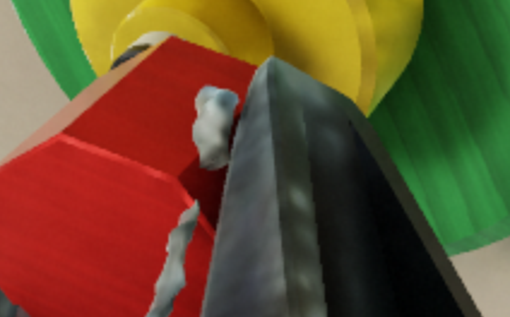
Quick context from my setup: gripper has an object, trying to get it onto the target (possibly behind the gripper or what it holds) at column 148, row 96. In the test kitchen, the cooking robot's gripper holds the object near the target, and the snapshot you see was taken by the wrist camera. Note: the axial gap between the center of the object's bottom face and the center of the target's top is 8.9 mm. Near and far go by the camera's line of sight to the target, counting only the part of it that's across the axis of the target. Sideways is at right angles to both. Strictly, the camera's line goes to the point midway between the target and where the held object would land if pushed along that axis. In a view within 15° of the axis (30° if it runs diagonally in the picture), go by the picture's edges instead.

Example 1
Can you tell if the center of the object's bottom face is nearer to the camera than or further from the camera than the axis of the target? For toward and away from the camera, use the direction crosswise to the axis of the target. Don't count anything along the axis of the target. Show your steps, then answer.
Leading end at (217, 166), target at (148, 96)
Gap along the axis ≈ 8.9 mm
Pushed straight on, it lands at (269, 106)
Its miss has a component of 76.2 px nearer to the camera
Scale that way ≈ 9.36 px/mm
Offset = 76.2 / 9.36 = 8.1 mm
Answer: Nearer
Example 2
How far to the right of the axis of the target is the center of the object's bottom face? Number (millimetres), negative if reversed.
+7.4
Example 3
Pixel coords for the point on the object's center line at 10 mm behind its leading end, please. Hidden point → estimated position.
(147, 240)
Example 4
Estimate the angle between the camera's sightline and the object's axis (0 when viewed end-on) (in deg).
44°
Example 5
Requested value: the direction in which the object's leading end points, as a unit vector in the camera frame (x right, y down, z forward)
[0.42, -0.51, 0.75]
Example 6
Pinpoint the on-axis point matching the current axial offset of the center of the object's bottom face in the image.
(91, 153)
